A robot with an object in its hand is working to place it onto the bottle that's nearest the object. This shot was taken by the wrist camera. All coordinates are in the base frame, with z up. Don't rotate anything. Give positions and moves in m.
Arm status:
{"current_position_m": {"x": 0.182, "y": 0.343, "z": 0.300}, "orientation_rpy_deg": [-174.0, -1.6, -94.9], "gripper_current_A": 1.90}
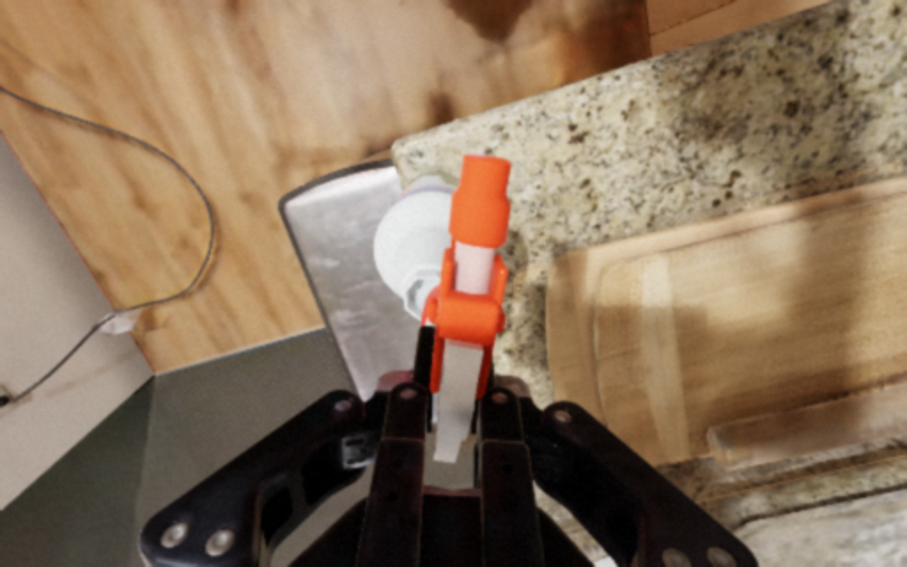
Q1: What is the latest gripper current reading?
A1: 1.90 A
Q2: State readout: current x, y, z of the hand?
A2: {"x": 0.182, "y": 0.343, "z": 0.300}
